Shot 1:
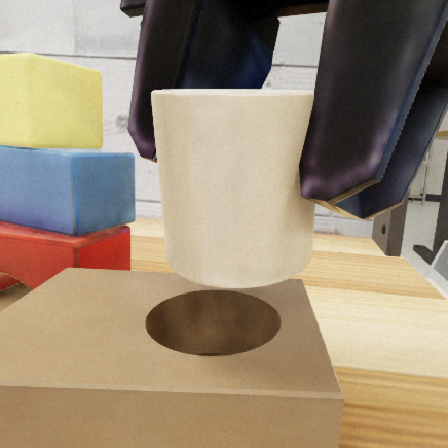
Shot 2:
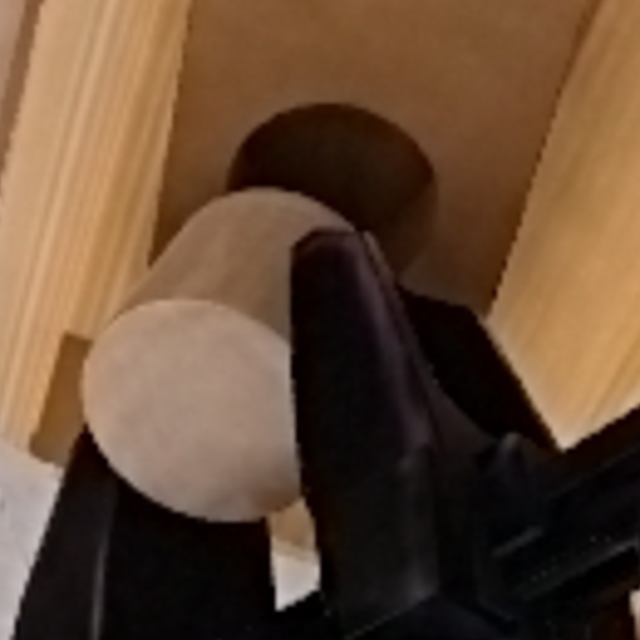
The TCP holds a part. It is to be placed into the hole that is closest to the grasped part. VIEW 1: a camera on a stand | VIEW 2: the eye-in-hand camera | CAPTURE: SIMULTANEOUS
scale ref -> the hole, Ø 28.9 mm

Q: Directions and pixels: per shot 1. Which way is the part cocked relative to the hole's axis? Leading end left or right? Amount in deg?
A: 4° right

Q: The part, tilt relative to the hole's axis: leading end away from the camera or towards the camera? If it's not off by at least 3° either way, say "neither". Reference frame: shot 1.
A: Away

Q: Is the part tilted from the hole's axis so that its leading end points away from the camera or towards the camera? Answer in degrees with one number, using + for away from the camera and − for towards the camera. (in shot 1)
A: 9

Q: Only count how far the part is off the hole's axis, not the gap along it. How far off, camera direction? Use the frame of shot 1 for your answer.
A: 5 mm too close to the camera.

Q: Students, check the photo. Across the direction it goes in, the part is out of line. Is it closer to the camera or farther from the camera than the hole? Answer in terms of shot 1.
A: Closer

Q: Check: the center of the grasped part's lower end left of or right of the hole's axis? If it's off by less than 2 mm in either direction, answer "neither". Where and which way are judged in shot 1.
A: Right
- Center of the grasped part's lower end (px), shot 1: (240, 250)
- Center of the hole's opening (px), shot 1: (215, 317)
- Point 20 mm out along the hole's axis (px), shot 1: (218, 227)
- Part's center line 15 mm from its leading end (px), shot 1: (239, 176)
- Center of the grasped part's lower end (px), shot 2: (276, 291)
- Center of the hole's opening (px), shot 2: (331, 201)
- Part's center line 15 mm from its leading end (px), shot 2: (242, 349)
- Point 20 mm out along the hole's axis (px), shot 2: (317, 281)
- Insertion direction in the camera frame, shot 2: [0.16, -0.50, 0.85]
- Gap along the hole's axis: 17 mm
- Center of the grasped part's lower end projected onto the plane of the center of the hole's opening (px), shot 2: (291, 224)
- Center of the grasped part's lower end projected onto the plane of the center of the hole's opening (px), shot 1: (236, 328)

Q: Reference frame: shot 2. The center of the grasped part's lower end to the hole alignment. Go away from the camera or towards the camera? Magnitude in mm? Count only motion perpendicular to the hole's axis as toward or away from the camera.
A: 5 mm towards
